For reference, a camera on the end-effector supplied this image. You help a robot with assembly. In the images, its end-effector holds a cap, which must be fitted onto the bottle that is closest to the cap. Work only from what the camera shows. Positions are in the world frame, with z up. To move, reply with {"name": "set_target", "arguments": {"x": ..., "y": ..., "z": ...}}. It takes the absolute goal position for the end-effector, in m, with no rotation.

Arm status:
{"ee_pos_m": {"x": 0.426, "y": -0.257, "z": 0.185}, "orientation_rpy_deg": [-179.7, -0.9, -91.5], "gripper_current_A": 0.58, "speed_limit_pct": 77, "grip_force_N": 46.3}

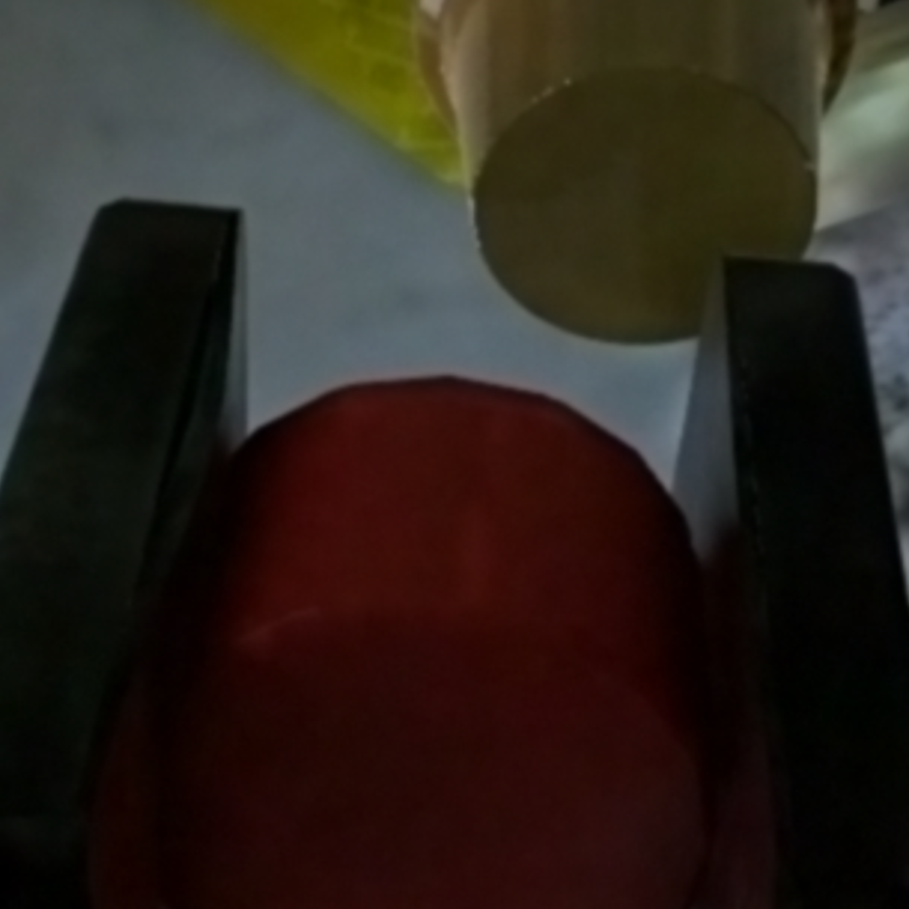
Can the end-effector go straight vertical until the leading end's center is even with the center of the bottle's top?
{"name": "set_target", "arguments": {"x": 0.426, "y": -0.257, "z": 0.163}}
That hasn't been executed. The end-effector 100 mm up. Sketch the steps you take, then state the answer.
Now at {"x": 0.426, "y": -0.257, "z": 0.185}
Move by {"x": 0.000, "y": 0.000, "z": 0.100}
x: 0.426 + 0.000 = 0.426
y: -0.257 + 0.000 = -0.257
z: 0.185 + 0.100 = 0.285
Final answer: {"name": "set_target", "arguments": {"x": 0.426, "y": -0.257, "z": 0.285}}
